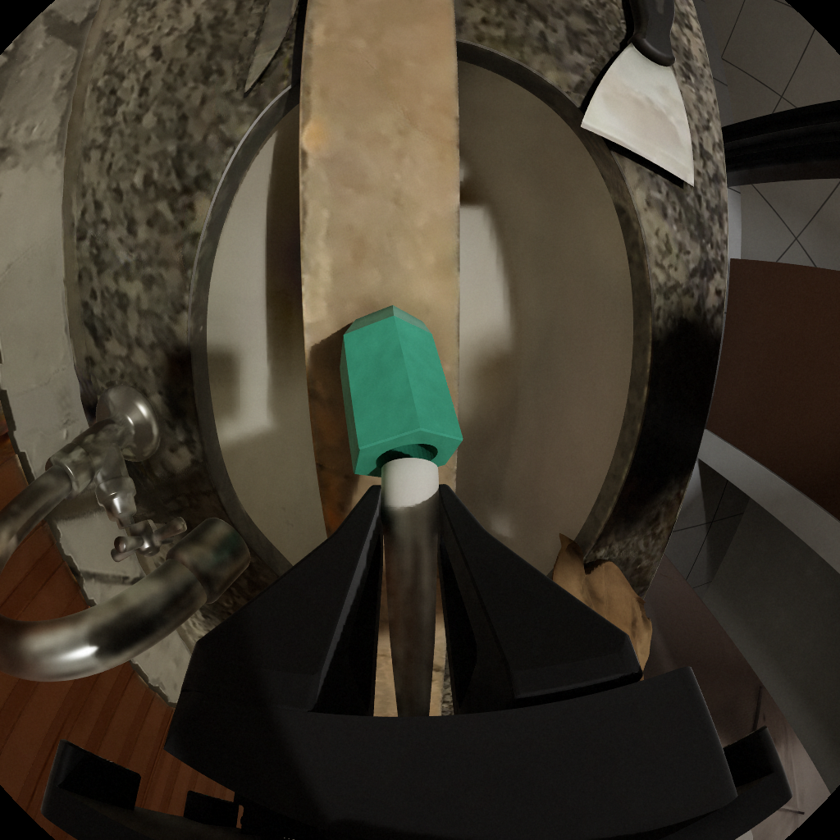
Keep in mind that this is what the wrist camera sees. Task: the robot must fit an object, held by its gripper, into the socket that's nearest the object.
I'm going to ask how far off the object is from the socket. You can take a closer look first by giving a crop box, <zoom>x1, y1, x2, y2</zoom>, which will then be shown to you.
<zoom>270, 430, 620, 780</zoom>
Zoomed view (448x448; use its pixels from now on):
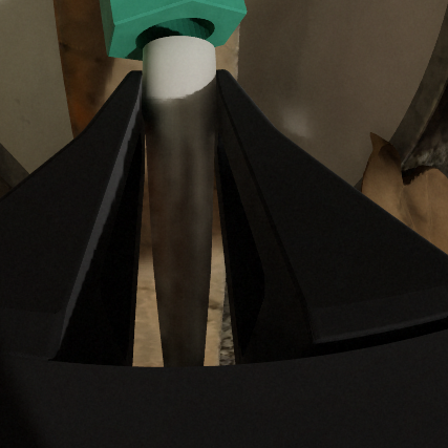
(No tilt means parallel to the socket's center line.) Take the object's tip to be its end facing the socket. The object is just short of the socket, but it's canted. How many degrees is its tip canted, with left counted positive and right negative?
-10°
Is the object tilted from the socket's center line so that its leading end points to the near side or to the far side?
far side
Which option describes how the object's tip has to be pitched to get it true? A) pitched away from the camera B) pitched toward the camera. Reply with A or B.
B
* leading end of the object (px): (179, 51)
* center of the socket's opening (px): (175, 36)
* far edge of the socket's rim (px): (178, 50)
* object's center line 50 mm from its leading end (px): (182, 273)
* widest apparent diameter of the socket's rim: 81 px
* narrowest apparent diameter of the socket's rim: 31 px
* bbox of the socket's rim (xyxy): [135, 17, 214, 52]
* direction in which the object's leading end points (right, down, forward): [-0.02, -0.85, 0.53]
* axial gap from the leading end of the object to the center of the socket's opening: 0.31 cm
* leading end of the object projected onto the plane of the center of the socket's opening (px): (176, 39)
